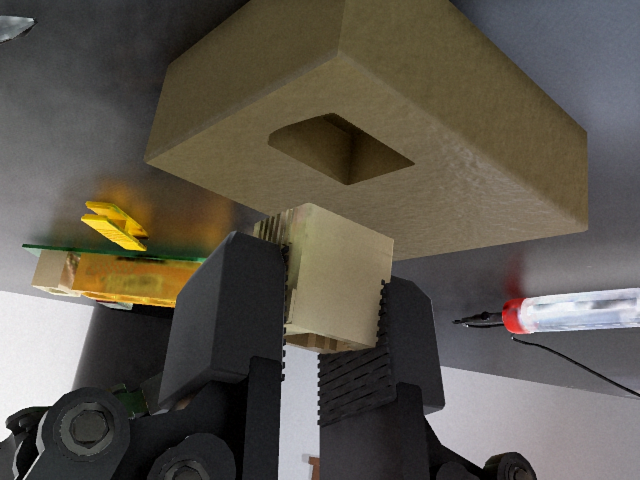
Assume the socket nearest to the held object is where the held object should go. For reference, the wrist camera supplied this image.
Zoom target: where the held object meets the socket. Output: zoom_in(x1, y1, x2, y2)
zoom_in(130, 110, 490, 470)
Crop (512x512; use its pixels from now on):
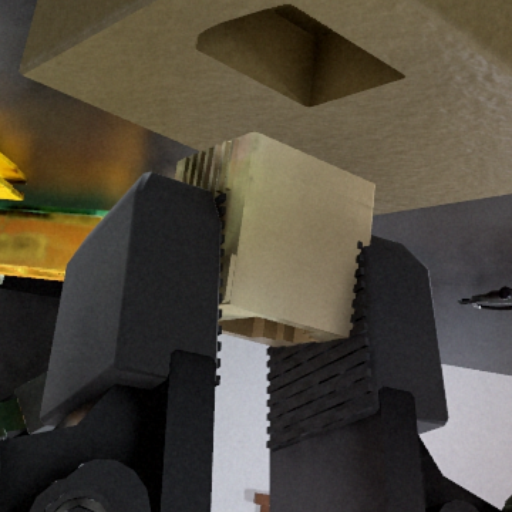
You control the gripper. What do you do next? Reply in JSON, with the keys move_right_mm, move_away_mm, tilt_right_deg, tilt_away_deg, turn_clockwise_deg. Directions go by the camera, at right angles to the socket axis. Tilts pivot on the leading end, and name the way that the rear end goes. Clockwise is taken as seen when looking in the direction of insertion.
{"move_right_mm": 0.5, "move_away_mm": 0.0, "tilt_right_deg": -1, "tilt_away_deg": 2, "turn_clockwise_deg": 3}
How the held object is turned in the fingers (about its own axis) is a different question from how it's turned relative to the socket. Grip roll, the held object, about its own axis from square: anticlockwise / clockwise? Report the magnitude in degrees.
clockwise, 9.0 deg
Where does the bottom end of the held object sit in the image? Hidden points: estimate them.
[273, 172]
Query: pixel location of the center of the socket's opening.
[294, 59]
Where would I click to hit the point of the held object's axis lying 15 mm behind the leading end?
[254, 319]
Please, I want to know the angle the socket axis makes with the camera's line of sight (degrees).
62.6 deg
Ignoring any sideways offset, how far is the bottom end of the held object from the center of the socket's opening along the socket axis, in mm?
12.9 mm
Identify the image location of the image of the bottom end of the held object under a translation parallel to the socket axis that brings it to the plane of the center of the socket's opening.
[290, 58]
